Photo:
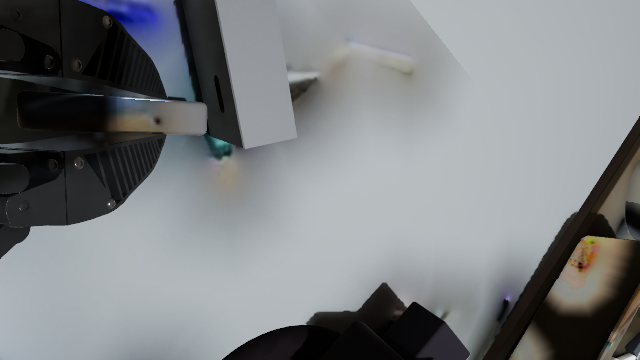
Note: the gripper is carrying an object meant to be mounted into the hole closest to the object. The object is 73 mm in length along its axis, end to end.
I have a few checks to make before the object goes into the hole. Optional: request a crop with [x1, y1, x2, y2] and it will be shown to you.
[60, 40, 240, 220]
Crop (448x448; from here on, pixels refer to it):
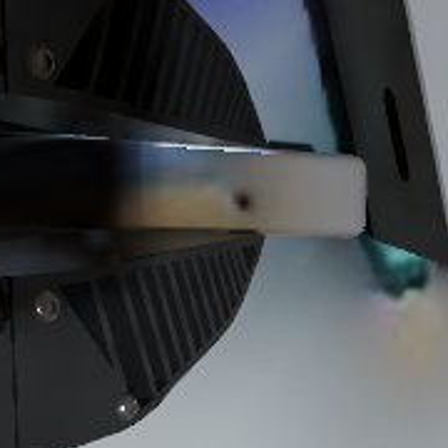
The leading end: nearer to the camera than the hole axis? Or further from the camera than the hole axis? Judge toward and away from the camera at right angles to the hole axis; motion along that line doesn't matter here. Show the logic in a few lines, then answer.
Leading end at x=364, y=196, hole at x=396, y=135
Gap along the axis ≈ 7.1 mm
Pushed straight in, it lands at x=401, y=190
Its miss has a component of 6.3 px further from the camera
Scale that way ≈ 1.13 px/mm
Offset = 6.3 / 1.13 = 5.6 mm
So: further
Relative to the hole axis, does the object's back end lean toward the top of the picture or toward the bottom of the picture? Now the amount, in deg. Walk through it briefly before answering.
Leading end at x=364, y=196
50 mm back along its center line: x=61, y=182
If it were straight, that would be at x=72, y=248
The difference has a component of 67.3 px toward the top of the picture
At about 6.13 px/mm, that's 67.3 / 6.13 = 11.0 mm
Its back end leans asin(11.0 / 50) = 13° that way, so its leading end points toward the bottom of the picture
So: up, 13°
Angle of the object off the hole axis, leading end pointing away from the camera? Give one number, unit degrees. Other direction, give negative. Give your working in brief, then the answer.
If it were straight, the object would be seen about 80° from end-on
It's seen about 74° from end-on
Its back end leans 80 - 74 = 6° nearer to the camera, so its leading end points further from the camera
So: 6
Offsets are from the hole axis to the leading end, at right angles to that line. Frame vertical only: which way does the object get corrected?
Toward the top
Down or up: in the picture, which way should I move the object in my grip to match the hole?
up
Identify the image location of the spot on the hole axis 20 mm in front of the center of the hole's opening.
x=285, y=152
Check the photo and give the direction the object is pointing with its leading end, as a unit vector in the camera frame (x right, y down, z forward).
[0.86, -0.03, 0.51]
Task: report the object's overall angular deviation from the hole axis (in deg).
14°
